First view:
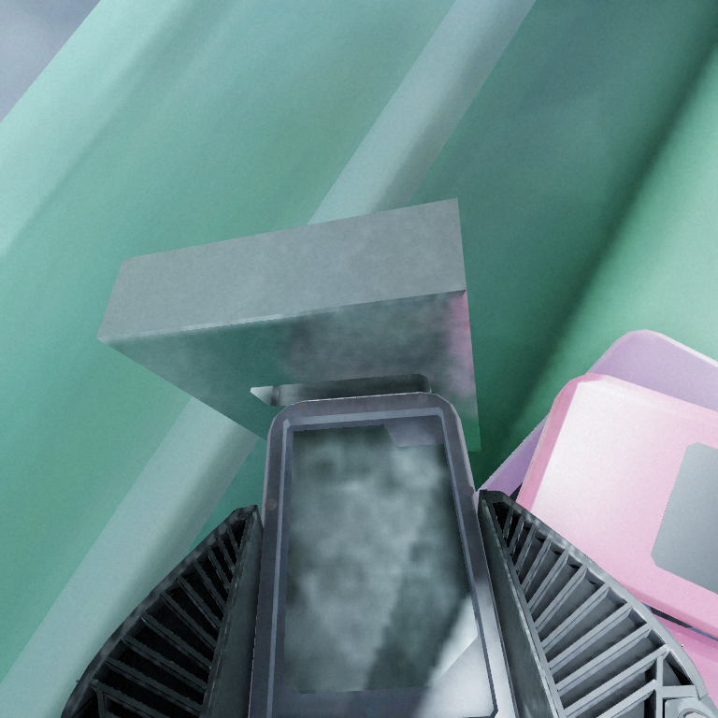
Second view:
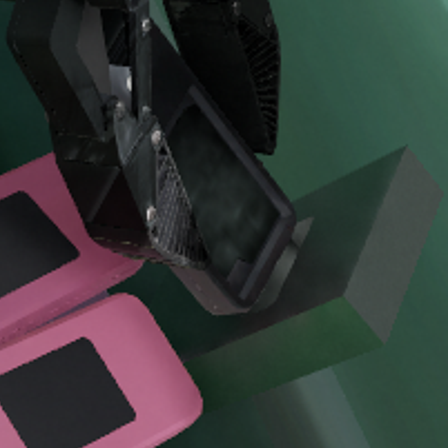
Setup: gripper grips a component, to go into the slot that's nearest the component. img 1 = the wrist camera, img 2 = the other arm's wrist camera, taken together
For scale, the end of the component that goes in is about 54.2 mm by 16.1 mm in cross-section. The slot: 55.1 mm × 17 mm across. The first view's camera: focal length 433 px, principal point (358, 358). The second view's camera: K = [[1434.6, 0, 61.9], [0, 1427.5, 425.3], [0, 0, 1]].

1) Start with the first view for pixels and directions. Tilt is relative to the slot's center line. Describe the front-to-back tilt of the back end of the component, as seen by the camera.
Leaning toward the camera
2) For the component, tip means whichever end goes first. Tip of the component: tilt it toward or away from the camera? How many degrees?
Toward, 10°
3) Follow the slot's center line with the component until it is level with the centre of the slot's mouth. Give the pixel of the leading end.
(363, 392)
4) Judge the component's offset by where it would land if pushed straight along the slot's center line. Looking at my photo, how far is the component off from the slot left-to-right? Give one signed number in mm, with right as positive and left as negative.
+7.3 mm
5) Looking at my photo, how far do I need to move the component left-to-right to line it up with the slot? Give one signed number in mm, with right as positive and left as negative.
-7.3 mm
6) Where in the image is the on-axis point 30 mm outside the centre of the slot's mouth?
(334, 492)
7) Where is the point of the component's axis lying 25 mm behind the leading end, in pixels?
(367, 485)
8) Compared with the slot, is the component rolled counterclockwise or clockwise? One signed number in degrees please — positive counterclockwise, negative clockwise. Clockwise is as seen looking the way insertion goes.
-12
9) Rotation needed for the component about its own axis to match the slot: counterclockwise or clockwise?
Counterclockwise
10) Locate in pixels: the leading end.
(362, 405)
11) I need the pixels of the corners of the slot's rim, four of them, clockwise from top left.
(245, 388), (425, 372), (432, 395), (270, 406)
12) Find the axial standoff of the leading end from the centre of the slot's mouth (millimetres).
4.1
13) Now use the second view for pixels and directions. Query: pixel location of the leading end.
(262, 271)
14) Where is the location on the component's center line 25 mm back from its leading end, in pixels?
(225, 226)
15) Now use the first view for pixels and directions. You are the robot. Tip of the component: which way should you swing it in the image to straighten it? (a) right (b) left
a
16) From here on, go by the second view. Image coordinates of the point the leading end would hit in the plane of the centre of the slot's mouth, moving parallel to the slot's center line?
(268, 279)
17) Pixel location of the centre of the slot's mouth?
(278, 265)
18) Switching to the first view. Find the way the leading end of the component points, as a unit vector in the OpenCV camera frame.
[-0.05, -0.81, 0.58]
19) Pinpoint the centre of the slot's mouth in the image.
(339, 391)
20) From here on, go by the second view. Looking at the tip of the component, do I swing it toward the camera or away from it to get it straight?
Toward
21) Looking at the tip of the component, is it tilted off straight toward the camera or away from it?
Away
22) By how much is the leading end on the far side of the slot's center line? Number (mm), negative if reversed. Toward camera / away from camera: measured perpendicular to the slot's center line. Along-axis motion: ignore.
-4.2
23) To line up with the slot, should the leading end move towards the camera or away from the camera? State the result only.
Away
